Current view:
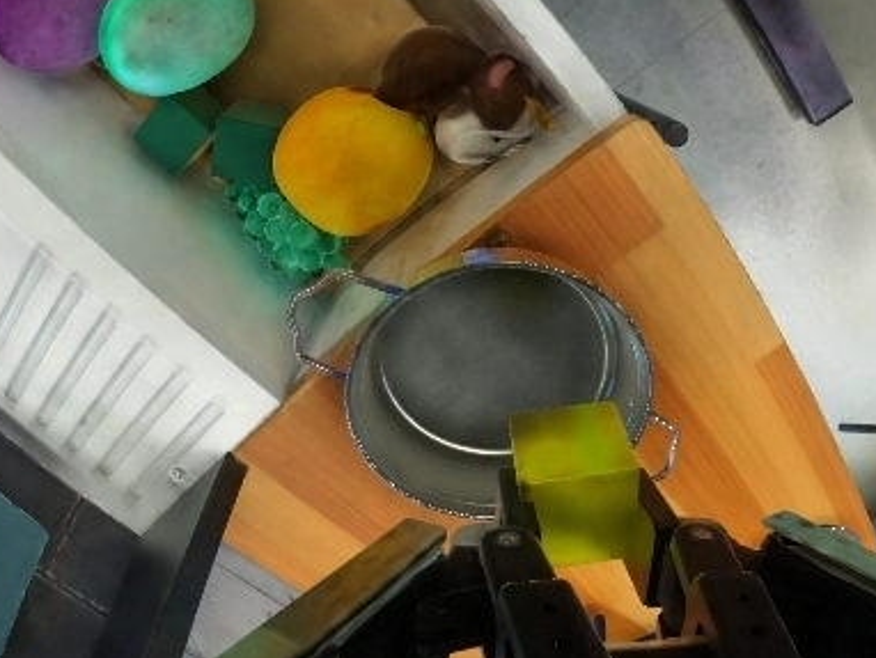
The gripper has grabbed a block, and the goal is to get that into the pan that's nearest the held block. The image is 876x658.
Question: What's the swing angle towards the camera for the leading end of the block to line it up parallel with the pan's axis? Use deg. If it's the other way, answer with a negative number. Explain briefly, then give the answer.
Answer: If it were straight, the block would be seen about 40° from end-on
It's seen about 39° from end-on
Its tail end leans 40 - 39 = 1° towards the camera, so its leading end points away from the camera
Answer: 1

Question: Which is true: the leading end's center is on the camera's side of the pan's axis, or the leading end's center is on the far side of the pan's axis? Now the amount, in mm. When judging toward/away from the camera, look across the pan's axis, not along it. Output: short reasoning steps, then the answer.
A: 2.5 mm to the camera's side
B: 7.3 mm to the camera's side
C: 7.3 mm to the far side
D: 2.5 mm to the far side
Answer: Leading end at (564, 451), pan at (501, 408)
Gap along the axis ≈ 29.3 mm
Pushed straight in, it lands at (550, 393)
Its miss has a component of 6.5 px towards the camera
Scale that way ≈ 2.61 px/mm
Offset = 6.5 / 2.61 = 2.5 mm
Answer: A

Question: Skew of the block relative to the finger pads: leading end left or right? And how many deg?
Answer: Left, 1°

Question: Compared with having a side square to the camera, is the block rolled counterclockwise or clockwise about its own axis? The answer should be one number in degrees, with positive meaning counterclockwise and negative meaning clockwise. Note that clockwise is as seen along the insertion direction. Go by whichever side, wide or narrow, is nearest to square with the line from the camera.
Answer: -8

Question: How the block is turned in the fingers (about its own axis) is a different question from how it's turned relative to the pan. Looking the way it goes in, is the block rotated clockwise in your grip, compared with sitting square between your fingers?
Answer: No

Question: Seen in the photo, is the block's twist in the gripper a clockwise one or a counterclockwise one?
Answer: It's a counterclockwise twist.

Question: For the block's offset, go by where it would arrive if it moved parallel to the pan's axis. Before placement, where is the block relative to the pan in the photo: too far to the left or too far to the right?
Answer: It's too far to the right.

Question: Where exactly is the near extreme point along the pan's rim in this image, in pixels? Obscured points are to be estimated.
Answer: (472, 270)

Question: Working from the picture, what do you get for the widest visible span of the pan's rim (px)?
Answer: 299 px

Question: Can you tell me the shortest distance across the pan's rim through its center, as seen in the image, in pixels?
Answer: 247 px

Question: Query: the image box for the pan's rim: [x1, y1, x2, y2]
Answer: [350, 268, 648, 516]

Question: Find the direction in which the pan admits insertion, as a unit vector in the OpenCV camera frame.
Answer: [-0.04, -0.60, 0.80]

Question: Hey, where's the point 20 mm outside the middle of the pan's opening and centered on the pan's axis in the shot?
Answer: (506, 447)

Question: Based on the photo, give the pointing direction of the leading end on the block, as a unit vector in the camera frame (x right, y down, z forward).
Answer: [-0.05, -0.59, 0.81]

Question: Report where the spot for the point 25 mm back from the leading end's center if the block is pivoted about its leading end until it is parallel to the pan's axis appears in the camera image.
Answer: (578, 514)
